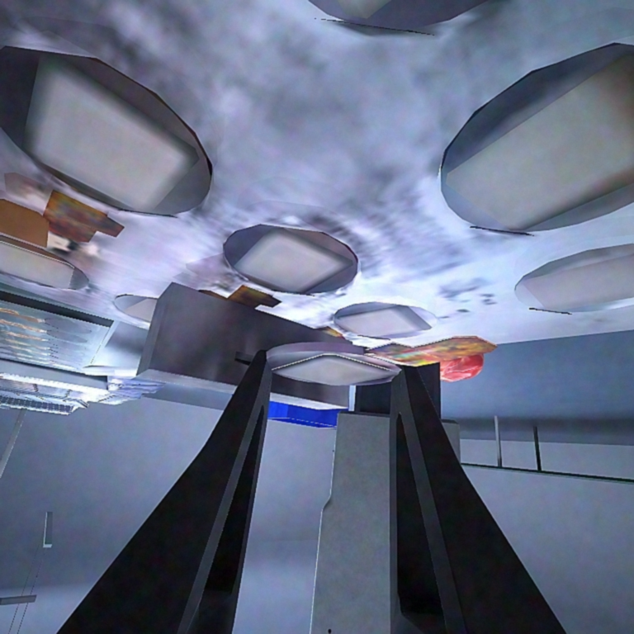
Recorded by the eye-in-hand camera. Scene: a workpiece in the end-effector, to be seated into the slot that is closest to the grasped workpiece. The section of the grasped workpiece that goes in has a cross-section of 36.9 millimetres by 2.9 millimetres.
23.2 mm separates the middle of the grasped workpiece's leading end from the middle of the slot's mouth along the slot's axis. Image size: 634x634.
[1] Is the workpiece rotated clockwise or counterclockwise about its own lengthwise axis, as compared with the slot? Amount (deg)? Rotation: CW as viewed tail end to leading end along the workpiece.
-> counterclockwise, 0.4°
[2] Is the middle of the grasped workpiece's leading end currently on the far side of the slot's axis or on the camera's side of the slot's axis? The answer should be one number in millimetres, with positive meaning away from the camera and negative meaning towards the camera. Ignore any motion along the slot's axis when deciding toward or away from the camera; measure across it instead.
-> -6.8
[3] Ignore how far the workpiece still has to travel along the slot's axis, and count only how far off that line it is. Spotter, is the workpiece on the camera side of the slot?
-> Yes
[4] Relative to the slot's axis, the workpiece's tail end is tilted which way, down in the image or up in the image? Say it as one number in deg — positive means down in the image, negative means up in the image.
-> -0.4
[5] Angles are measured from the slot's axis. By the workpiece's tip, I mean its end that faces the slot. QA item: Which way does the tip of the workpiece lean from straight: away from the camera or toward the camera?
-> The tip leans 1.7° away from the camera.
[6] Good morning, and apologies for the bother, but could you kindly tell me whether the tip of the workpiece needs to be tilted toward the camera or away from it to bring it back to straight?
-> Toward
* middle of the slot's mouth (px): (277, 367)
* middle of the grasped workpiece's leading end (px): (297, 376)
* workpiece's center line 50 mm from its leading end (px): (404, 354)
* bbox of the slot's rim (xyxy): [234, 351, 315, 379]
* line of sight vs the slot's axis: 30.4°
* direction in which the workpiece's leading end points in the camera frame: [-0.56, 0.24, 0.80]
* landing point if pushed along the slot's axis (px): (265, 382)
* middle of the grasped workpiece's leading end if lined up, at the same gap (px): (309, 359)
